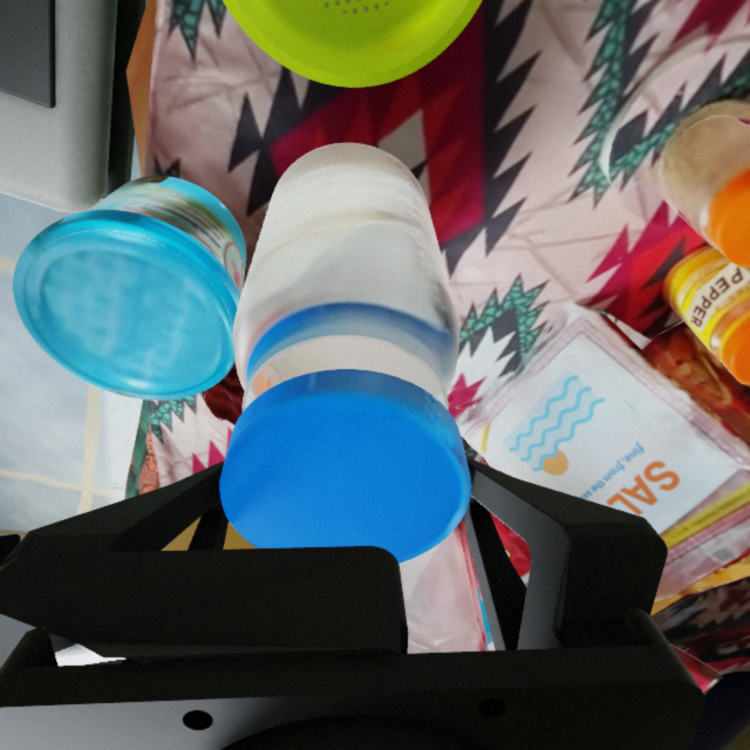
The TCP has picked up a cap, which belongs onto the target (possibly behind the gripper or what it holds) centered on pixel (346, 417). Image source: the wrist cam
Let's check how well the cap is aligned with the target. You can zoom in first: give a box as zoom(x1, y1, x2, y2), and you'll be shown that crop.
zoom(210, 240, 570, 600)
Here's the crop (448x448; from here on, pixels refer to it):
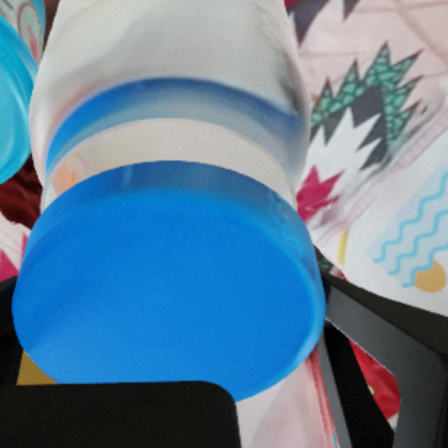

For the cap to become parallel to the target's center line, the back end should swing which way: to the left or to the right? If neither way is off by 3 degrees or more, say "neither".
neither

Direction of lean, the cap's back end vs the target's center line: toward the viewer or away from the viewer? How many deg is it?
2 degrees toward

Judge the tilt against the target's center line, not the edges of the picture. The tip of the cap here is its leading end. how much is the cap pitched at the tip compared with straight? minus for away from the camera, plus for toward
-2°

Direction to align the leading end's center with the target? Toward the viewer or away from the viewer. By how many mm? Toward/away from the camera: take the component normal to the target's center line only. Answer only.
5.6 mm toward

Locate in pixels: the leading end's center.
(171, 274)

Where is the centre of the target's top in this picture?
(169, 220)

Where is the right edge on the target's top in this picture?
(296, 222)

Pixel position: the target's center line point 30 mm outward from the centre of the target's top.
(168, 307)

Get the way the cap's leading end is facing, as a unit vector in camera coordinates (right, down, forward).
[-0.03, -0.62, 0.79]

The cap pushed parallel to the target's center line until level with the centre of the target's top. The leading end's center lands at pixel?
(171, 234)

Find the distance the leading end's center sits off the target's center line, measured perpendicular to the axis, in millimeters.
5.6
